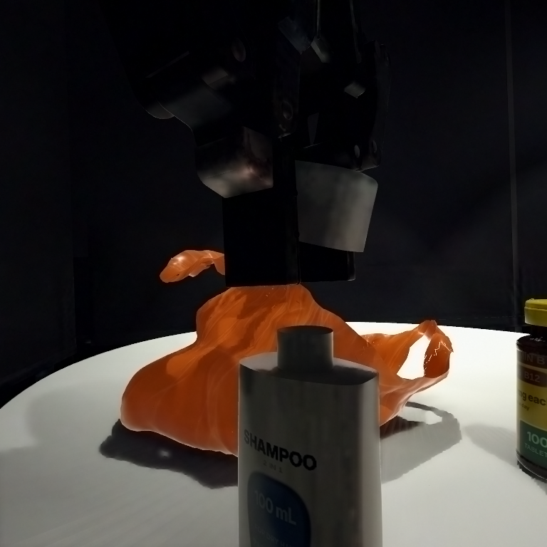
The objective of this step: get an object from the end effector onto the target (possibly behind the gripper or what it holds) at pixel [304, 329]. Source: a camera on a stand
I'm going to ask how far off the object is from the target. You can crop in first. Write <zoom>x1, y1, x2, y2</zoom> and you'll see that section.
<zoom>150, 100, 420, 370</zoom>
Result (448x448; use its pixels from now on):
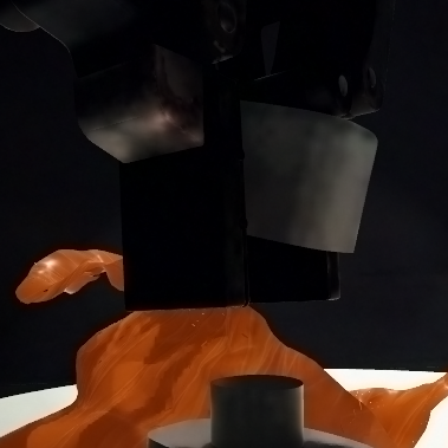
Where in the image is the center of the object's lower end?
(234, 228)
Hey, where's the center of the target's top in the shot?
(256, 381)
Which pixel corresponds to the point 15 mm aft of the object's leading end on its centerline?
(249, 150)
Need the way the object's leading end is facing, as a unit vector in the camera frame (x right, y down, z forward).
[-0.18, 0.97, 0.16]
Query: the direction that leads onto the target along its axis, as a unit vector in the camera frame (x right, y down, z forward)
[0.00, 1.00, 0.00]
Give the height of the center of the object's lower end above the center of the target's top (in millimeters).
29.4
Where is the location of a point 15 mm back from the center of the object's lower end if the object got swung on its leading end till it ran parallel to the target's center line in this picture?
(235, 150)
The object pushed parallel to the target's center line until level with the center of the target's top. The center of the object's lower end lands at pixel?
(234, 381)
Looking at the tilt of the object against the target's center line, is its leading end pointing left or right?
Left
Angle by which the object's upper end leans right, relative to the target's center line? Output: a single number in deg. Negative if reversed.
11
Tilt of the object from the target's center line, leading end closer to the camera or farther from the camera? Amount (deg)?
8 degrees farther
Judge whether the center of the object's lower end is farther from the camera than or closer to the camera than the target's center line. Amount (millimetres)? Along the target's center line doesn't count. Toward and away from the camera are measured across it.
0.8 mm closer
